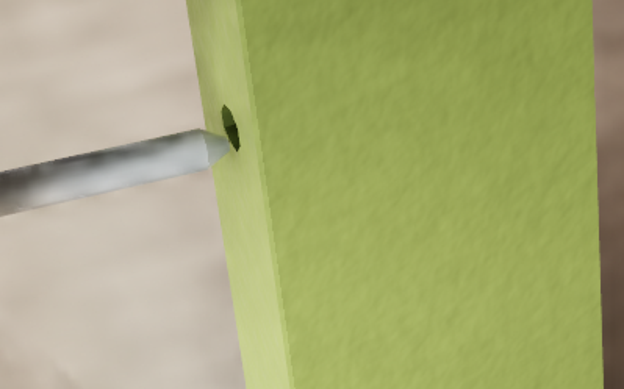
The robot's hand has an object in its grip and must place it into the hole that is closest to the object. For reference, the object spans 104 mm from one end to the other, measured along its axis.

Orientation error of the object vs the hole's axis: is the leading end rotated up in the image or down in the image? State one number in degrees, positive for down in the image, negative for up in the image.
4

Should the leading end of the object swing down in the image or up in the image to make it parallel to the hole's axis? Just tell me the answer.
Up

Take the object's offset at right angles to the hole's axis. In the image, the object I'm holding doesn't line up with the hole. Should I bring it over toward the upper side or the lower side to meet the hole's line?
upper

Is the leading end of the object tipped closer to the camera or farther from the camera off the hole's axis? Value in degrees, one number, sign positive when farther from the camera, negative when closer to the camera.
-3

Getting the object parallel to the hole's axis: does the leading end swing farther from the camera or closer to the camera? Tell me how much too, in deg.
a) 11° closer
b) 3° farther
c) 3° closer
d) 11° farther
b

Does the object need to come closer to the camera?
No.

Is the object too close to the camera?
Yes.
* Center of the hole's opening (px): (230, 128)
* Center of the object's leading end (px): (227, 143)
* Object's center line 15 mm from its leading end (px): (108, 170)
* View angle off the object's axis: 78°
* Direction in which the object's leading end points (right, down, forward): [0.97, -0.21, 0.10]
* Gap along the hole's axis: 1 mm
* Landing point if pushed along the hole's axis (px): (237, 140)
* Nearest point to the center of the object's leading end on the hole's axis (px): (220, 131)
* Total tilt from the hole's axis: 5°
